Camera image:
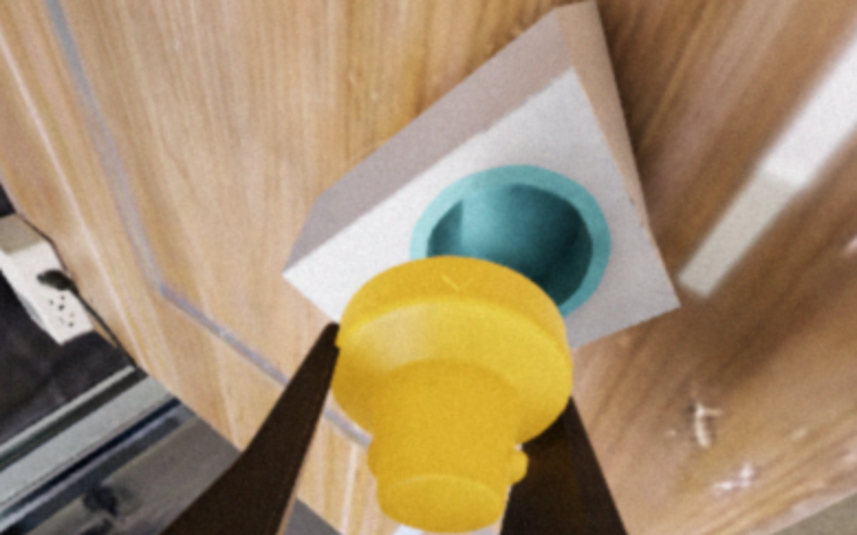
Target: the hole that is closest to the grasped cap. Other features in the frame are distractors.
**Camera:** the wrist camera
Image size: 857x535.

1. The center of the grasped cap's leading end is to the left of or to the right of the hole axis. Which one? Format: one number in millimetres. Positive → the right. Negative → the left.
-11.6
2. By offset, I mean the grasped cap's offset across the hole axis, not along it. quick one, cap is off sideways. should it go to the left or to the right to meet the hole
to the right
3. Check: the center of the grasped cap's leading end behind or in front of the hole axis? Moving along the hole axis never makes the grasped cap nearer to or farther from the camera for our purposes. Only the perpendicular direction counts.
In front
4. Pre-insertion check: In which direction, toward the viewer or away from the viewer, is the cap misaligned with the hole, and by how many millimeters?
Toward the viewer, 12.7 mm
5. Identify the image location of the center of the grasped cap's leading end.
(450, 351)
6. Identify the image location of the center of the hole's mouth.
(506, 263)
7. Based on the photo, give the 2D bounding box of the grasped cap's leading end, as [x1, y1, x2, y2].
[339, 255, 566, 417]
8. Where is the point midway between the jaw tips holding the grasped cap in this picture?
(450, 382)
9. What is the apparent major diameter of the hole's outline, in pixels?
168
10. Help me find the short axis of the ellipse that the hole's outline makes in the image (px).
138
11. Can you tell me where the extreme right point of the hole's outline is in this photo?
(591, 262)
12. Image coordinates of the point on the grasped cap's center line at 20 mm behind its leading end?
(444, 444)
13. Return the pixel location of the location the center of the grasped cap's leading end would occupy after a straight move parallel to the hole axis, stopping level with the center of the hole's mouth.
(460, 219)
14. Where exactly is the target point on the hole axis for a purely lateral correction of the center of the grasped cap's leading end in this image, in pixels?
(511, 396)
